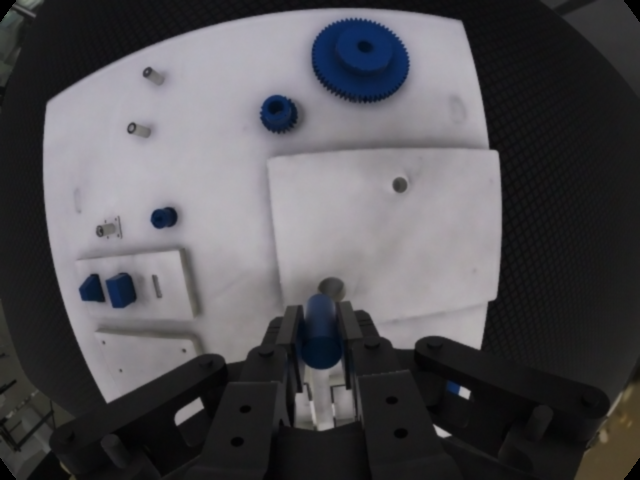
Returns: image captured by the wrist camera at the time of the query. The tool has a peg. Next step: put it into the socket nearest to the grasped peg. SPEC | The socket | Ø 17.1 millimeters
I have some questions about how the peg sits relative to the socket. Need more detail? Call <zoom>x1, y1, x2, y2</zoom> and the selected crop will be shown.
<zoom>270, 260, 390, 380</zoom>
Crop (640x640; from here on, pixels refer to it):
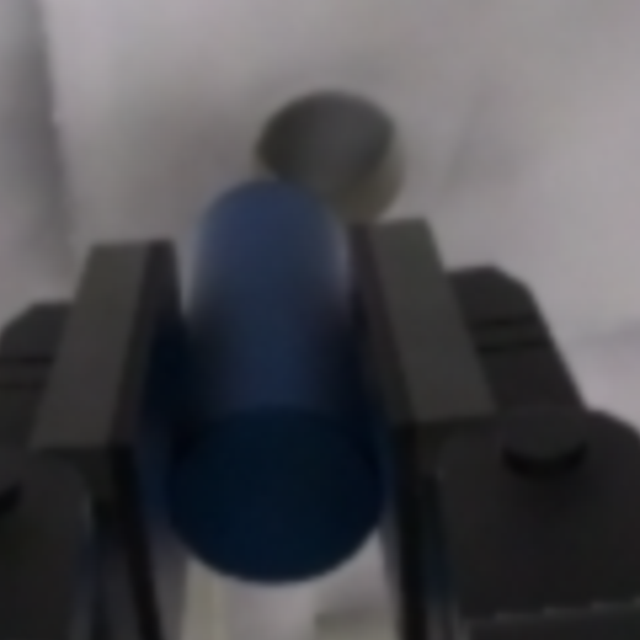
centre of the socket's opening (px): (329, 165)
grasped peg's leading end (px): (268, 248)
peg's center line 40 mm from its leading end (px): (273, 441)
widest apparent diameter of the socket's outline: 154 px
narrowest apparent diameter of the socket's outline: 141 px
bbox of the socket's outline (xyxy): [252, 92, 405, 235]
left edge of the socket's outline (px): (252, 173)
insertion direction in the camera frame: [-0.02, -0.17, 0.99]
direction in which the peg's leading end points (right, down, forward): [-0.01, -0.14, 0.99]
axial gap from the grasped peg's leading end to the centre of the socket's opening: 14.7 mm
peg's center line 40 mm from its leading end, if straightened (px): (277, 456)

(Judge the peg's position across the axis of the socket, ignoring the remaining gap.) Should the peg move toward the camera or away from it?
toward

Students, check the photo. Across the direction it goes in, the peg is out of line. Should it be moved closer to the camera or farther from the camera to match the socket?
Closer

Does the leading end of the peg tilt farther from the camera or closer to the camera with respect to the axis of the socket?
farther

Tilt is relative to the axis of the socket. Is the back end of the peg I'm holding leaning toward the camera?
Yes.
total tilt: 2 degrees
